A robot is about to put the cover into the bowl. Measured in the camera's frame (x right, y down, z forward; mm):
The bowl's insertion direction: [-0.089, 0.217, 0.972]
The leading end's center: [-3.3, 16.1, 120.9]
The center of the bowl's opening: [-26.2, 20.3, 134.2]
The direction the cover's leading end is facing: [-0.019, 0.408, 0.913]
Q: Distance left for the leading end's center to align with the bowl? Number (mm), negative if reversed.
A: 21.5

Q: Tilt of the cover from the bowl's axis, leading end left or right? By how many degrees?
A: Right, 4 deg

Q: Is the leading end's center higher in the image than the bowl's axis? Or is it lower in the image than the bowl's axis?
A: Higher

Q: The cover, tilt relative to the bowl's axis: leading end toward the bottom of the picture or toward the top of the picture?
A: Down
